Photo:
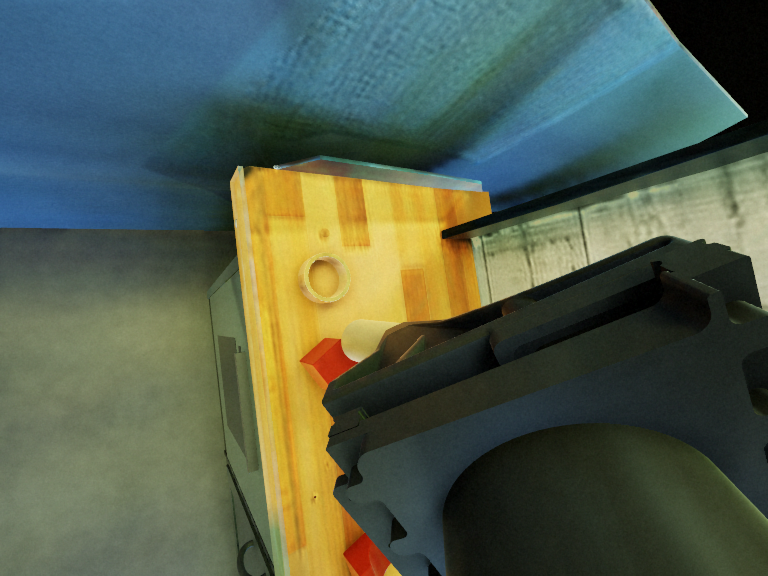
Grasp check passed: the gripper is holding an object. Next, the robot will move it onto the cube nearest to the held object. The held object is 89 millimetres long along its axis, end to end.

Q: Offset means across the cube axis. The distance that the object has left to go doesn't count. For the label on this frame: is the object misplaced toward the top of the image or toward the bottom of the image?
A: Top
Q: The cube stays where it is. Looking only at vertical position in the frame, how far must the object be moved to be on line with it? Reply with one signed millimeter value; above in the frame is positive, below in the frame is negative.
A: -20.0 mm
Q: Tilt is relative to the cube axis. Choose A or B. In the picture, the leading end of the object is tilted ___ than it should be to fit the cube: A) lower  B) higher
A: B
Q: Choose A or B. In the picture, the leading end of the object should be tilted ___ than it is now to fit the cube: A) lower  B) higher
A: A
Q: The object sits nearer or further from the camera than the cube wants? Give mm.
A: Further, 2.8 mm.
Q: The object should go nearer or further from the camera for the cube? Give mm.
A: Nearer, 2.8 mm.
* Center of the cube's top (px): x=338, y=366
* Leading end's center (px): x=359, y=340
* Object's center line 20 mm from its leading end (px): x=374, y=343
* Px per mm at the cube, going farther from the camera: 1.2
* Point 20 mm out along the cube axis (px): x=351, y=369
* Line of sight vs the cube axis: 26 deg
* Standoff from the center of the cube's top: 20.6 mm
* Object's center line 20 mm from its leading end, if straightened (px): x=374, y=340
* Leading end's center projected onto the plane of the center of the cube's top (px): x=346, y=339
